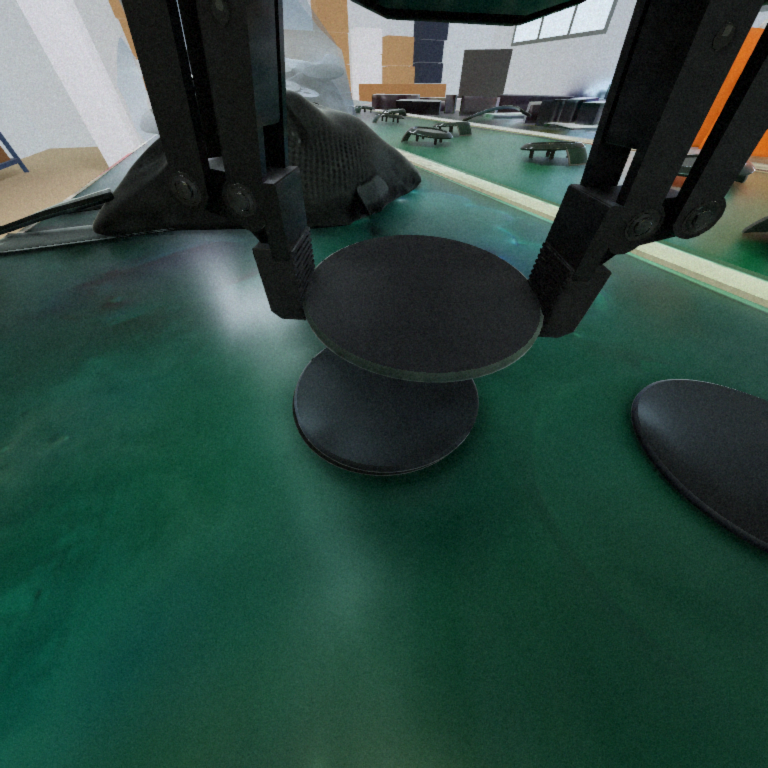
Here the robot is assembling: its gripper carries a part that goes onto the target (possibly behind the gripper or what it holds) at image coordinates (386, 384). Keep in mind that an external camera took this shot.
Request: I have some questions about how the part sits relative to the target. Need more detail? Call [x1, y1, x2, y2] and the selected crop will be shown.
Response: [130, 150, 530, 550]
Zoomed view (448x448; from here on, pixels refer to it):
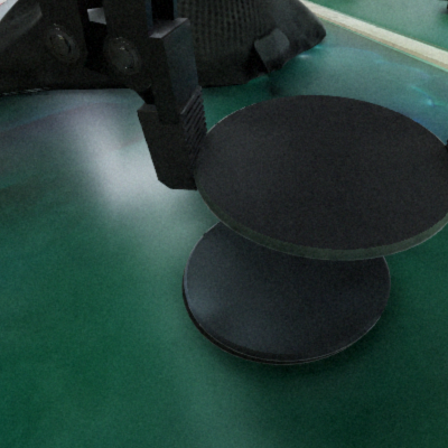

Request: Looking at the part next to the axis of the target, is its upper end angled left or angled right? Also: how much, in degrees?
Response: 1.4 degrees right

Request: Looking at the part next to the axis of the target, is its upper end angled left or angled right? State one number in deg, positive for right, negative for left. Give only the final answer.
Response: 1.4
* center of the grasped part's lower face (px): (325, 162)

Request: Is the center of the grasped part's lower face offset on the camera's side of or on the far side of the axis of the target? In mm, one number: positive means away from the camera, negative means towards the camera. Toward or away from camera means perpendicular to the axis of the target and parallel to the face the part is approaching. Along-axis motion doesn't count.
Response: 4.6

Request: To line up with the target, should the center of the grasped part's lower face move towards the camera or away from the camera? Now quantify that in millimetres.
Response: 4.6 mm towards
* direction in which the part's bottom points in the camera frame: [-0.02, 0.62, 0.78]
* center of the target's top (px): (287, 262)

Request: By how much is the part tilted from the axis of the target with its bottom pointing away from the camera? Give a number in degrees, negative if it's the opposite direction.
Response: 5.2

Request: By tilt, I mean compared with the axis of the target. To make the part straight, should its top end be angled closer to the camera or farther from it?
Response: It should be angled farther from the camera.
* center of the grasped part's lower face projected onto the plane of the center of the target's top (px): (315, 253)
